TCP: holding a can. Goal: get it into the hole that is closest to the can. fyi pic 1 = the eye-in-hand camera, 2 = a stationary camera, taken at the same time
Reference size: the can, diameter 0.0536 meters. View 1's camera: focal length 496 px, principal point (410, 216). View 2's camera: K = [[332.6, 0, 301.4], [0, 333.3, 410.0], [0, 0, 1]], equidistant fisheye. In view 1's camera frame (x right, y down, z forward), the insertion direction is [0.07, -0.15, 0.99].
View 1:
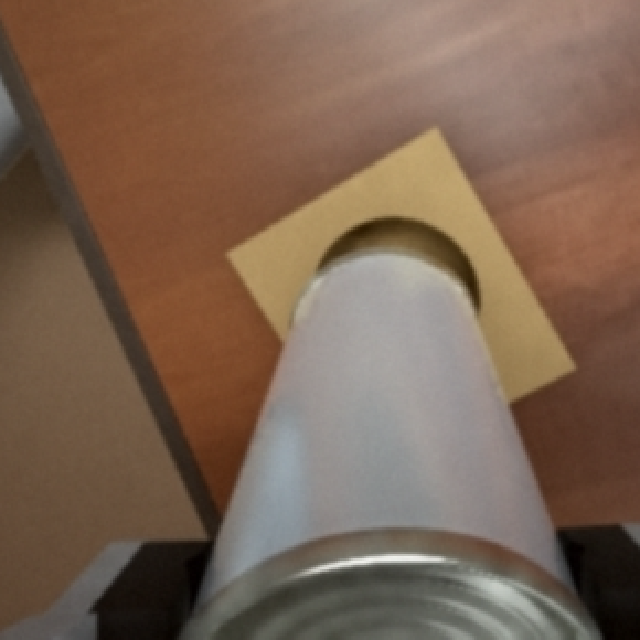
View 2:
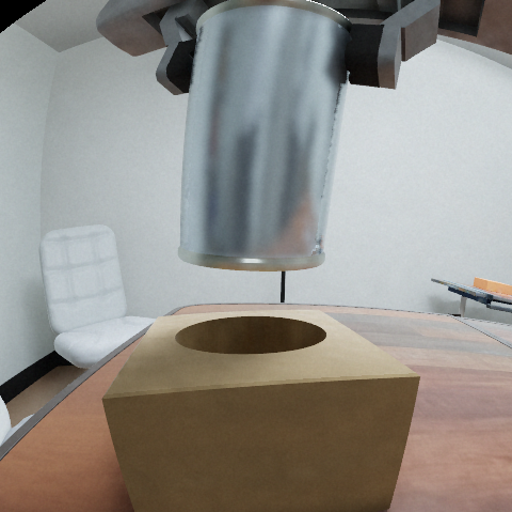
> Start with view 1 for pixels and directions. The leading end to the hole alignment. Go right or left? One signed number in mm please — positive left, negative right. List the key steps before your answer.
Leading end at (385, 333), hole at (395, 300)
Gap along the axis ≈ 29.6 mm
Pushed straight in, it lands at (395, 300)
Its miss has a component of 0.2 px right
Scale that way ≈ 2.9 px/mm
Offset = 0.2 / 2.9 = 0.1 mm
Answer: 0.1

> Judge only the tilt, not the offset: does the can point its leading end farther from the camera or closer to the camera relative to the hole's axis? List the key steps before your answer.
Leading end at (385, 333)
50 mm back along its center line: (387, 470)
If it were straight, that would be at (354, 436)
The difference has a component of 26.1 px farther from the camera
At about 4.83 px/mm, that's 26.1 / 4.83 = 5.4 mm
Its back end leans asin(5.4 / 50) = 6° that way, so its leading end points closer to the camera
Answer: Closer
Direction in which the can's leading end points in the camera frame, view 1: [-0.05, -0.30, 0.95]
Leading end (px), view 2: (251, 254)
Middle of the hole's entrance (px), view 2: (250, 331)
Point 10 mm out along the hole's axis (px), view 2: (250, 305)
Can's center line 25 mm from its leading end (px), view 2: (256, 187)
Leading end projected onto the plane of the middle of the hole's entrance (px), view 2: (251, 331)
